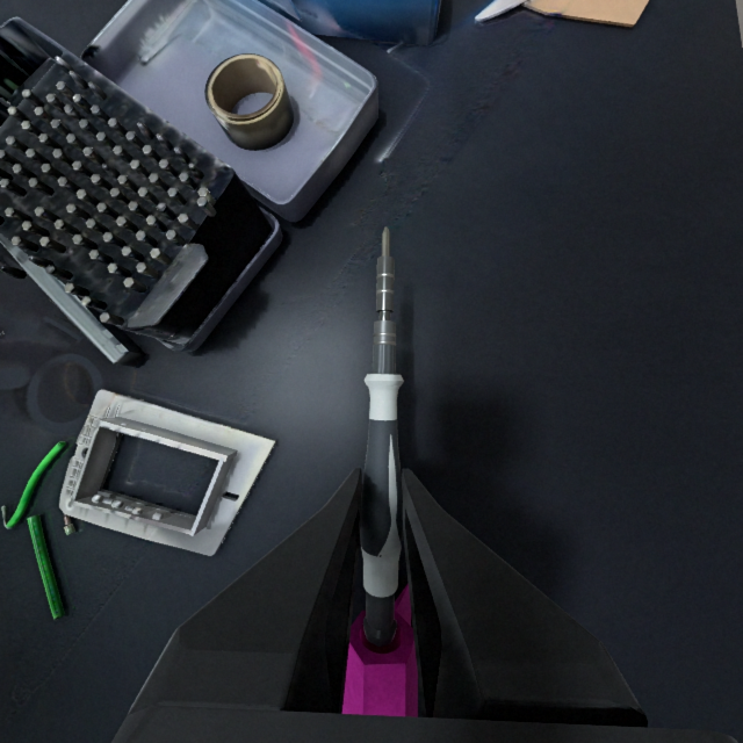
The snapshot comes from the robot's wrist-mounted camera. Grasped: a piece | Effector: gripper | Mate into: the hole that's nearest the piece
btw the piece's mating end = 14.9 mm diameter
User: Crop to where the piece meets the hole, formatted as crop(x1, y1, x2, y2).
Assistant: crop(290, 460, 500, 670)
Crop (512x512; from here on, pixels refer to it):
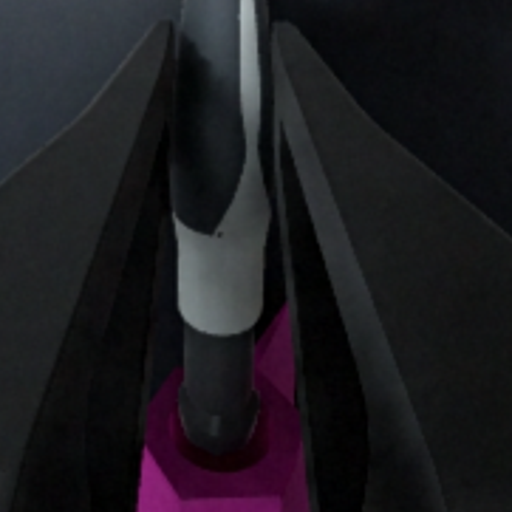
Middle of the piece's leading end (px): x=218, y=418
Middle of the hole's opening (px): x=221, y=424
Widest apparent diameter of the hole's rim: 106 px
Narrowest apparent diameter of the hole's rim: 89 px
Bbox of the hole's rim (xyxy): [169, 383, 274, 473]
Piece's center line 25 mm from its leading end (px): x=220, y=261
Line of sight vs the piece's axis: 48.3 deg
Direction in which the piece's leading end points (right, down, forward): [-0.02, 1.00, -0.03]
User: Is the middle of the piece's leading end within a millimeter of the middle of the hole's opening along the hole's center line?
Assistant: Yes
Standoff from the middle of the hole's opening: 0.6 mm
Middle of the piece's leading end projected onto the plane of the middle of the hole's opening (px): x=218, y=423
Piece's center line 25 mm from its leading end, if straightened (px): x=221, y=254
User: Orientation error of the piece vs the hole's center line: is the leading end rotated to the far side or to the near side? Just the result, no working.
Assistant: Far side
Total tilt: 4.2 deg
